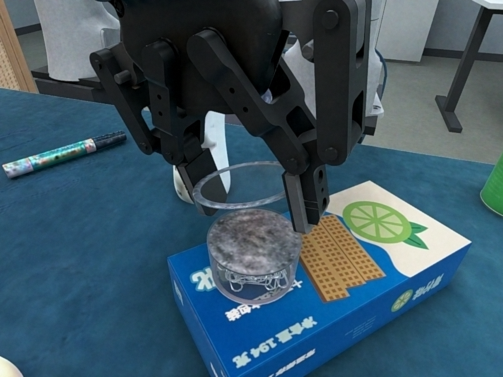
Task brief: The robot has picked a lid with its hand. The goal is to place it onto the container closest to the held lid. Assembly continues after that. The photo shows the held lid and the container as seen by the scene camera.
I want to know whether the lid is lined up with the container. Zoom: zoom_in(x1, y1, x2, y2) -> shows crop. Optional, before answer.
zoom_in(140, 100, 370, 330)
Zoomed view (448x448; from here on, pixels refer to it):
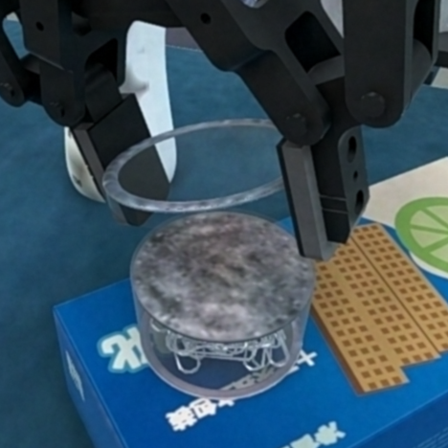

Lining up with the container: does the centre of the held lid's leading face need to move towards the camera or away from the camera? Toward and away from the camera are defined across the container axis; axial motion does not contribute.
Towards

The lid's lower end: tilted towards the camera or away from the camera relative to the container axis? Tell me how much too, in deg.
12° towards

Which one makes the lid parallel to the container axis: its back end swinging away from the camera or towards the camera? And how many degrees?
12° towards

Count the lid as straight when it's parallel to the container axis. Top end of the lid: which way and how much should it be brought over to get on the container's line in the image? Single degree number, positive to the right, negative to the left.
10°

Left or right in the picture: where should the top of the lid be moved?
Right
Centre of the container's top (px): (223, 269)
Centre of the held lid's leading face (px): (212, 177)
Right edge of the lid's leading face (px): (318, 163)
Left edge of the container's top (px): (130, 266)
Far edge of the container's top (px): (224, 210)
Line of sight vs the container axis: 45°
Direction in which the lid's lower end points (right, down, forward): [0.15, 0.90, 0.40]
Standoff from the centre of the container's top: 35.5 mm
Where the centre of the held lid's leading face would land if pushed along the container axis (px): (211, 267)
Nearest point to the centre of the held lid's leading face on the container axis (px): (226, 179)
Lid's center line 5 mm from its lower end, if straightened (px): (212, 162)
